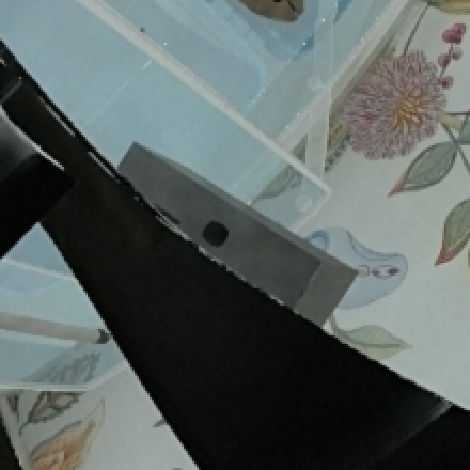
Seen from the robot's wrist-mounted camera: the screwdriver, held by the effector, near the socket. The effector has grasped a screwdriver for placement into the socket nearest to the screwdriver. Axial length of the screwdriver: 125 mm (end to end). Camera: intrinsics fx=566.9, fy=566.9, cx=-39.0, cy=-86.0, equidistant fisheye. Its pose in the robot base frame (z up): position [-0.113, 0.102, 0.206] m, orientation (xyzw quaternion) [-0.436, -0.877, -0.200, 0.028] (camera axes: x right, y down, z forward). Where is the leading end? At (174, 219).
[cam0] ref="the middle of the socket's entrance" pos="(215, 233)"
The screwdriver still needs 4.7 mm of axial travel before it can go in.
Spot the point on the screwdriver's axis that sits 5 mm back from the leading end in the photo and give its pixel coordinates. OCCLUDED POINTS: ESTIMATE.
(166, 216)
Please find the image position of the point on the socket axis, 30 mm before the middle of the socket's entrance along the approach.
(144, 209)
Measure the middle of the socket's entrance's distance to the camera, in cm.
14.0 cm
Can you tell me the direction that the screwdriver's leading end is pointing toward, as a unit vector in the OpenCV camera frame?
[0.65, 0.54, 0.53]
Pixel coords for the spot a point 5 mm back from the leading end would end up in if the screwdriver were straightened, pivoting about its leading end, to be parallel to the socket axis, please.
(163, 215)
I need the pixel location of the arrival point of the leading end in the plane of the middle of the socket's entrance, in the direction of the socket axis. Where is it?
(184, 222)
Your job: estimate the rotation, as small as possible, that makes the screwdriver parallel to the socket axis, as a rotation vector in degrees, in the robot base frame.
[10, 0, 5]
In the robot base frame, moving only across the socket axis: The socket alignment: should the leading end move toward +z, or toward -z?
+z
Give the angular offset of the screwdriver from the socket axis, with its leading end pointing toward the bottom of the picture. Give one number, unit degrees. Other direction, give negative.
-0.4
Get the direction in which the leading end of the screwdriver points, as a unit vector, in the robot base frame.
[0.09, 0.98, -0.17]
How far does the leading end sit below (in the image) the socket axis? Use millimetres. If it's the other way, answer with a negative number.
0
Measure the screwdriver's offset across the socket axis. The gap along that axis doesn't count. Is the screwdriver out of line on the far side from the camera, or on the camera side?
On the far side from the camera, 9 mm.
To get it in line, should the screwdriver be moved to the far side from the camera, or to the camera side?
To the camera side, 9 mm.
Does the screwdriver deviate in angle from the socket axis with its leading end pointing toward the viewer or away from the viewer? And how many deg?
Away, 10.7 degrees
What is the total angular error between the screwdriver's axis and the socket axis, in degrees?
10.7 degrees
